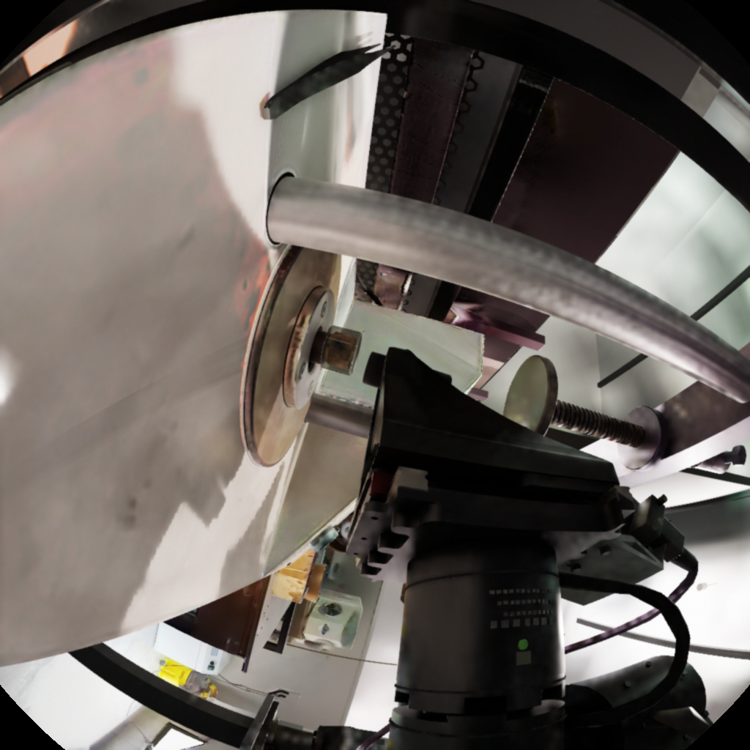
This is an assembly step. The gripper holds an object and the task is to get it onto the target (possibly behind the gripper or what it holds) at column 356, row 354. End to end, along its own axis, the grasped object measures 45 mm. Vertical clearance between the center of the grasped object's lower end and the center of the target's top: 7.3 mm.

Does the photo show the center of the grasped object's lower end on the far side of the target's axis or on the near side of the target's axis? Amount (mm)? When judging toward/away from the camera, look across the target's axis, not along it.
Can't tell exactly from this view: somewhere between 14.0 mm to the near side and 13.0 mm to the far side. I'd look again from closer, or from another side.
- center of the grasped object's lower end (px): (366, 367)
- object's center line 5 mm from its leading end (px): (375, 369)
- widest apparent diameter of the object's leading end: 33 px
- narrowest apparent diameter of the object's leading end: 2 px
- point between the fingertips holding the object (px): (407, 372)
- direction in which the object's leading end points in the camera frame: [-0.96, -0.29, 0.04]
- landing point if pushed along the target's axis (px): (353, 363)
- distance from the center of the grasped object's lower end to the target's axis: 6.4 mm
